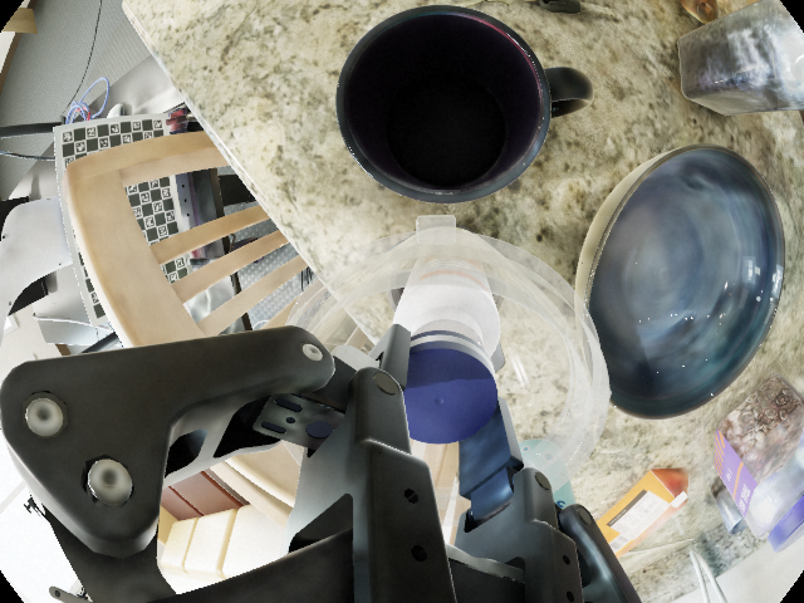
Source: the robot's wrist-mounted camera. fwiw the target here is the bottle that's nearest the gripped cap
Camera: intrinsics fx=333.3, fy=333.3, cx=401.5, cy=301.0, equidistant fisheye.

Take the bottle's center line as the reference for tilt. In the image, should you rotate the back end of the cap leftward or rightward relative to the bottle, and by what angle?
Leftward, 2°
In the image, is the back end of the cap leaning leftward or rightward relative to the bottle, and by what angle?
Rightward, 2°
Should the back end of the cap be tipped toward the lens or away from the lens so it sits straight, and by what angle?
Away from the lens, 4°
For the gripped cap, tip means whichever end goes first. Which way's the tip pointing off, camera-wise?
Away from the camera.
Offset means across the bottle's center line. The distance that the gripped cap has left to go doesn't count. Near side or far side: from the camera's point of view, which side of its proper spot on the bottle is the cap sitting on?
Far side
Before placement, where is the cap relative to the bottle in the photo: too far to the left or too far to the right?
It's too far to the left.
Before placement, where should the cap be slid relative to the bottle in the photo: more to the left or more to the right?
It should be slid more to the right.
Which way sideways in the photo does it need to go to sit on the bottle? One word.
right
